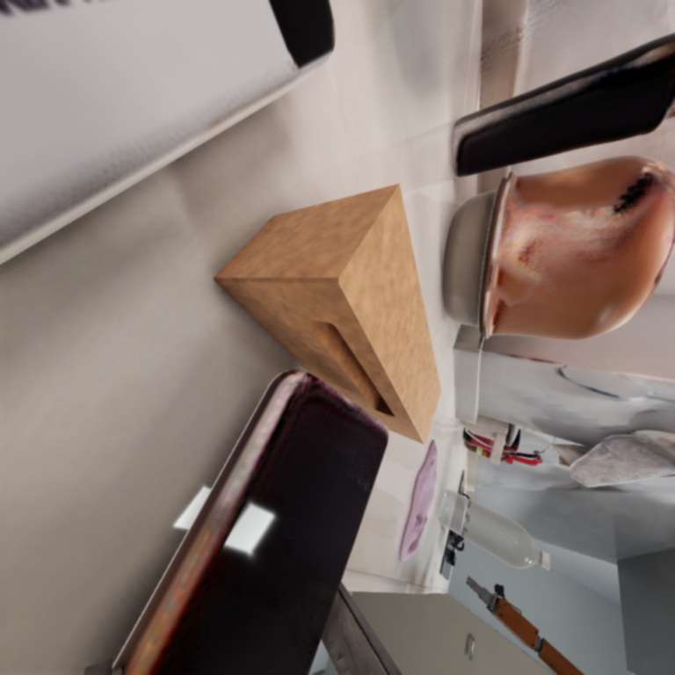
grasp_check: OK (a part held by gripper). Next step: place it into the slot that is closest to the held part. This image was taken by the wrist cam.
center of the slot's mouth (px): (360, 380)
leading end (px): (351, 402)
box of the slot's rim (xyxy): [302, 318, 396, 417]
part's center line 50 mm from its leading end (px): (293, 540)
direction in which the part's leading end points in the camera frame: [0.41, -0.85, 0.33]
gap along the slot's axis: 9.9 mm
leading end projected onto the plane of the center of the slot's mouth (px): (361, 381)
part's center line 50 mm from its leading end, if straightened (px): (285, 543)
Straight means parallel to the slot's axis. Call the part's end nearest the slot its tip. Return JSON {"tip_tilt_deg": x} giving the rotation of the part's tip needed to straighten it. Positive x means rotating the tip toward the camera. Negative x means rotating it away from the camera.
{"tip_tilt_deg": -5}
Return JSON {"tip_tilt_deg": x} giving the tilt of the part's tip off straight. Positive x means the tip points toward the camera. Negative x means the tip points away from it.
{"tip_tilt_deg": 5}
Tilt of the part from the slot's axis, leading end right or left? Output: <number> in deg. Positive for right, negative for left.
-2
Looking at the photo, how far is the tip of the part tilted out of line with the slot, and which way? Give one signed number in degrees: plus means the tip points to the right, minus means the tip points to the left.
-2°
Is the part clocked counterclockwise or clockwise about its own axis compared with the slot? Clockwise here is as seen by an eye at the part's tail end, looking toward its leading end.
counterclockwise
